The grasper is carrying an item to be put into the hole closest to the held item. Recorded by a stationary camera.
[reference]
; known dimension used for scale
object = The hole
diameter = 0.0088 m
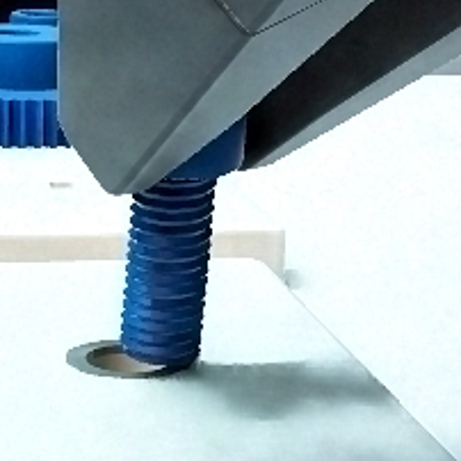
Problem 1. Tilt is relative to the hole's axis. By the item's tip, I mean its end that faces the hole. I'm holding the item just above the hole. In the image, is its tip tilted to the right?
No
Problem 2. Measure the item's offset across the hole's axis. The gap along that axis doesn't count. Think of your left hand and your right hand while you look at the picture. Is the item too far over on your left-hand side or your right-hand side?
It's too far over on the right-hand side.
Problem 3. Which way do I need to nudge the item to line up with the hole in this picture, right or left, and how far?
Left, 3.1 mm
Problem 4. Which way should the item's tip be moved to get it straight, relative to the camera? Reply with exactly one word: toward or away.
toward
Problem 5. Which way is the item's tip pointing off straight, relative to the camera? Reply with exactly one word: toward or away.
away
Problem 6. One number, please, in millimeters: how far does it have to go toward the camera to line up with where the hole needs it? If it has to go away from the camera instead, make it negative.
-2.3 mm
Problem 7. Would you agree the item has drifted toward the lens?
Yes
